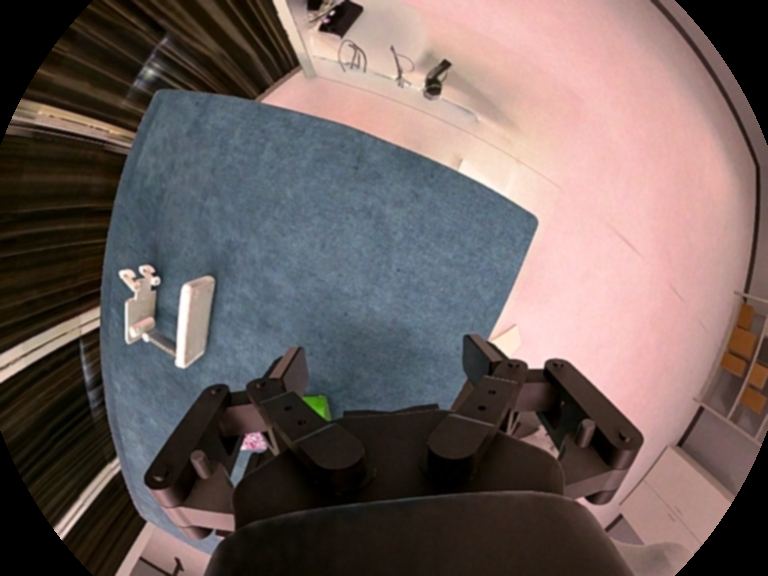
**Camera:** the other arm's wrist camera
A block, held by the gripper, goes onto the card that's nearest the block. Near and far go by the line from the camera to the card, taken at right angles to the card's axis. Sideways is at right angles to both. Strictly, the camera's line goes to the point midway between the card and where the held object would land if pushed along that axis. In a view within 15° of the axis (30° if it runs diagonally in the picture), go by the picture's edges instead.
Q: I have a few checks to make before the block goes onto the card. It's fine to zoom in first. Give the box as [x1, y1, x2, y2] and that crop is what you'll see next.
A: [230, 330, 370, 470]
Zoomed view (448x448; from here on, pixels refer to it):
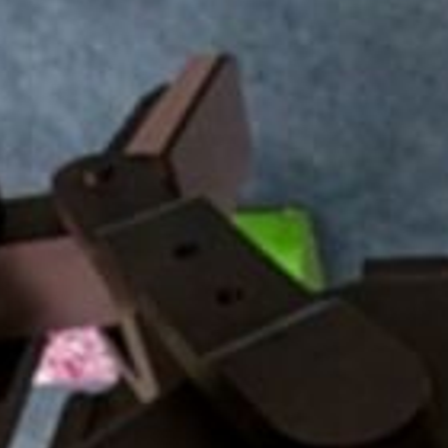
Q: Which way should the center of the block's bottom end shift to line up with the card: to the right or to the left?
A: right
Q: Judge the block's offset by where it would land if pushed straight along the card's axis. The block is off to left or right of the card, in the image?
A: Left
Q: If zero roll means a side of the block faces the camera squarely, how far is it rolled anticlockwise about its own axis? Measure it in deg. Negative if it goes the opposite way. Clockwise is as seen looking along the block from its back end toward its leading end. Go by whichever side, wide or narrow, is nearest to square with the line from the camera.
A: +21
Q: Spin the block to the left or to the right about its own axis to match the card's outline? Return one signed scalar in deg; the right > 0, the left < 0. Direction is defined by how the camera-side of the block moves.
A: +1
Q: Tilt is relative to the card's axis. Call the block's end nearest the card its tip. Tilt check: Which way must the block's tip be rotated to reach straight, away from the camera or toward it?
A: The tip must be rotated 5° away from the camera.
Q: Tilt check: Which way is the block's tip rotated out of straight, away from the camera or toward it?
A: The tip is rotated 5° toward the camera.
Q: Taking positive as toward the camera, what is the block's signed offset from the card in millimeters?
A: +19.1 mm
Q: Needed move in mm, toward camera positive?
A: -19.1 mm
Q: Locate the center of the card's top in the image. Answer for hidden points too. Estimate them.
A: (261,291)
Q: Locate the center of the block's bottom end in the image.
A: (250,269)
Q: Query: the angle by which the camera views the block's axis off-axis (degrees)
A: 45
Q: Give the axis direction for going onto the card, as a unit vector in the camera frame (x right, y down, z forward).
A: [-0.04, -0.20, 0.98]
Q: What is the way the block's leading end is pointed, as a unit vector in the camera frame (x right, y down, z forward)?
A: [-0.07, -0.31, 0.95]
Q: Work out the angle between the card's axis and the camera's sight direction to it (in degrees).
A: 40
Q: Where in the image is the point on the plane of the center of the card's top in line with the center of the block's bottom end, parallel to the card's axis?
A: (254,255)
